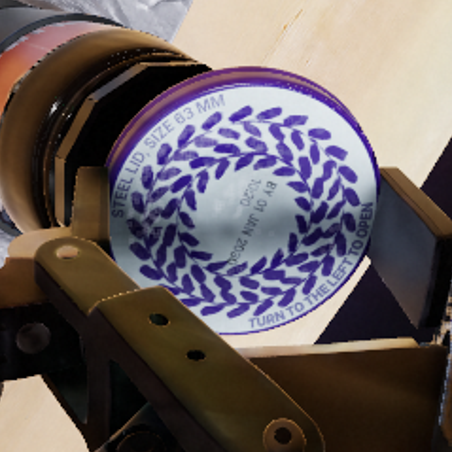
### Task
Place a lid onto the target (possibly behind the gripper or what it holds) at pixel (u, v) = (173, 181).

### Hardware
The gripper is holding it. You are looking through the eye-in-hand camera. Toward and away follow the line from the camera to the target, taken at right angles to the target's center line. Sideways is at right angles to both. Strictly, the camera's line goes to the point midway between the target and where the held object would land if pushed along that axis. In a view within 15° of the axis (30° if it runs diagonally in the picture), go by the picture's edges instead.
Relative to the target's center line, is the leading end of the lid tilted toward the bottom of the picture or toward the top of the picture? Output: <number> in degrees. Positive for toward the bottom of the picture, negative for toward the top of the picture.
-19
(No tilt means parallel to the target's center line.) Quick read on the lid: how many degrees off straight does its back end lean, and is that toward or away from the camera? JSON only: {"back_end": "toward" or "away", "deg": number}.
{"back_end": "toward", "deg": 17}
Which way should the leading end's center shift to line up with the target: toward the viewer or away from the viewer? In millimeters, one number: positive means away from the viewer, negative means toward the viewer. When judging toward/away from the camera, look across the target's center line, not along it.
-9
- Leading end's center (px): (240, 203)
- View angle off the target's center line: 33 degrees
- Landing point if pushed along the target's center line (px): (204, 185)
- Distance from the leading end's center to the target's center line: 9 mm
